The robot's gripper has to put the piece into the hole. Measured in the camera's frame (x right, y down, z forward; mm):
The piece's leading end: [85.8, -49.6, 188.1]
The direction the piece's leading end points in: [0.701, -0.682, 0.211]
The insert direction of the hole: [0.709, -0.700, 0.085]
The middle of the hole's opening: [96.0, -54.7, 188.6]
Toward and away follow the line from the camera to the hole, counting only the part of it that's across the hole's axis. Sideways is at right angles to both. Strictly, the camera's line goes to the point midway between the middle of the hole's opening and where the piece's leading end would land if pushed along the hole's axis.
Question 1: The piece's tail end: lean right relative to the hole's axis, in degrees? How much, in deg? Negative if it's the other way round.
1
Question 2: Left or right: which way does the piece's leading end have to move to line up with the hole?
Right
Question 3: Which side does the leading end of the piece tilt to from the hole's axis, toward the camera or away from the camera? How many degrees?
Away, 7°
